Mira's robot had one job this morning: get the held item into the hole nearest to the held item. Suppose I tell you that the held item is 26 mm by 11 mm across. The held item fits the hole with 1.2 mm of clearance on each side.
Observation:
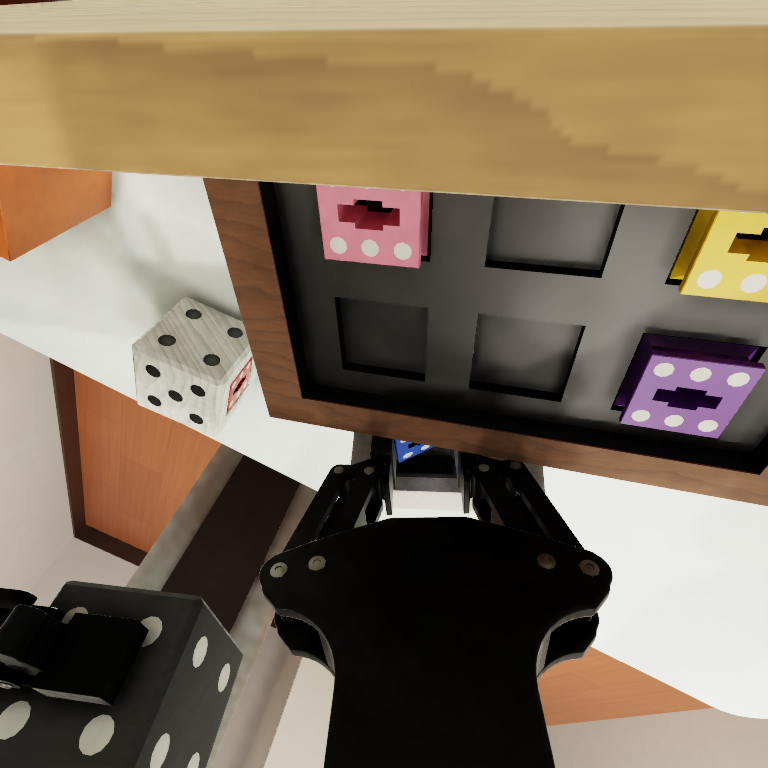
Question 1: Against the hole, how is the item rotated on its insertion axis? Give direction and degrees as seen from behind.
Anticlockwise 29°

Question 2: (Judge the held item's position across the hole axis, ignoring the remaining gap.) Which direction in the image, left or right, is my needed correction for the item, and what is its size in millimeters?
Left, 2 mm

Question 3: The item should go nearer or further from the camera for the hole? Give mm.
Nearer, 6 mm.

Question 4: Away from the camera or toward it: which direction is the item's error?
Away from the camera.

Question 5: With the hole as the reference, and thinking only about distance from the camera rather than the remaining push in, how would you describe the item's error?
Further from the camera than the target
